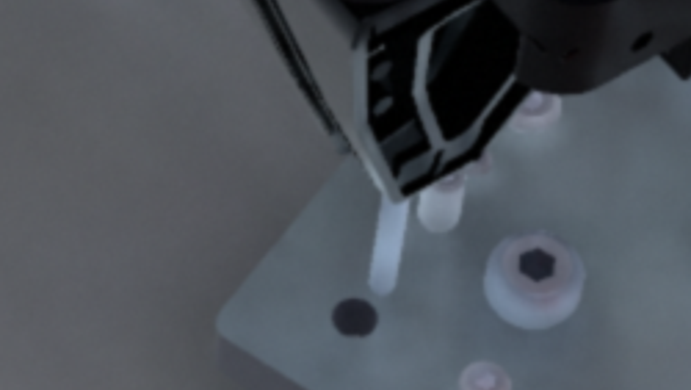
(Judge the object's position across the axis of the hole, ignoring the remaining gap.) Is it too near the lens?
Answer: No
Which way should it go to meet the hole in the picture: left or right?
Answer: Left
